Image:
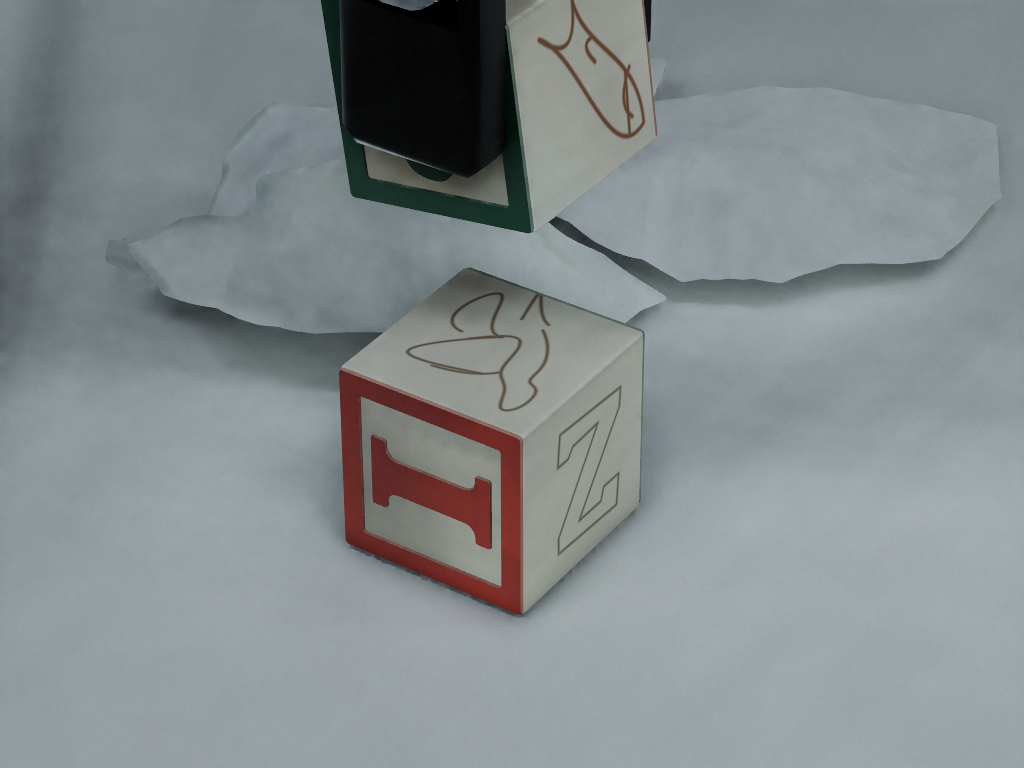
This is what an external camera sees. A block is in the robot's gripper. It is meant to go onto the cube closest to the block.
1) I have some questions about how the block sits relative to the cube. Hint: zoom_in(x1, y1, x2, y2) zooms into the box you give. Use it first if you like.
zoom_in(230, 0, 780, 550)
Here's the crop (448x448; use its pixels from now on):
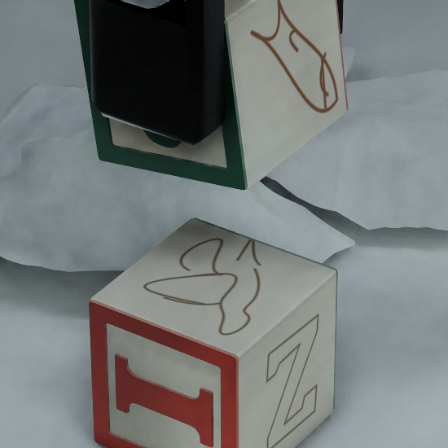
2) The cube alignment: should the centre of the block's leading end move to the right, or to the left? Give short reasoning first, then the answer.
Lower end at (224,136), cube at (214,283)
Gap along the axis ≈ 21.6 mm
Pushed straight on, it lands at (224,246)
Its miss has a component of 11.0 px to the right
Scale that way ≈ 5.99 px/mm
Offset = 11.0 / 5.99 = 1.8 mm
Answer: left
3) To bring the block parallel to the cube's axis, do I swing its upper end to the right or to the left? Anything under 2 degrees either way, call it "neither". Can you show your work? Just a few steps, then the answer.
Lower end at (224,136)
10 mm back along its center line: (217,81)
If it were straight, that would be at (224,83)
The difference has a component of 6.8 px to the left
At about 6.17 px/mm, that's 6.8 / 6.17 = 1.1 mm
Its upper end leans asin(1.1 / 10) = 6° that way, so its lower end points to the right
Answer: right
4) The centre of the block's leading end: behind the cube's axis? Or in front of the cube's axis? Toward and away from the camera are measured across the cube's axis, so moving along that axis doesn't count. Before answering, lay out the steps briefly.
Lower end at (224,136), cube at (214,283)
Gap along the axis ≈ 21.6 mm
Pushed straight on, it lands at (224,246)
Its miss has a component of 37.2 px away from the viewer
Scale that way ≈ 3.32 px/mm
Offset = 37.2 / 3.32 = 11.2 mm
Answer: behind
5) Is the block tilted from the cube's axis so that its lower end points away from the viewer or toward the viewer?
toward
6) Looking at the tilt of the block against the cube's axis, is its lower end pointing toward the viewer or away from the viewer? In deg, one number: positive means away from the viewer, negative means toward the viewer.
-5
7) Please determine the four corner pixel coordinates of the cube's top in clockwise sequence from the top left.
(86,299), (192,214), (340,268), (237,357)
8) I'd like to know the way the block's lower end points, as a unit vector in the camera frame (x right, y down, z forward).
[0.11, 0.86, 0.49]
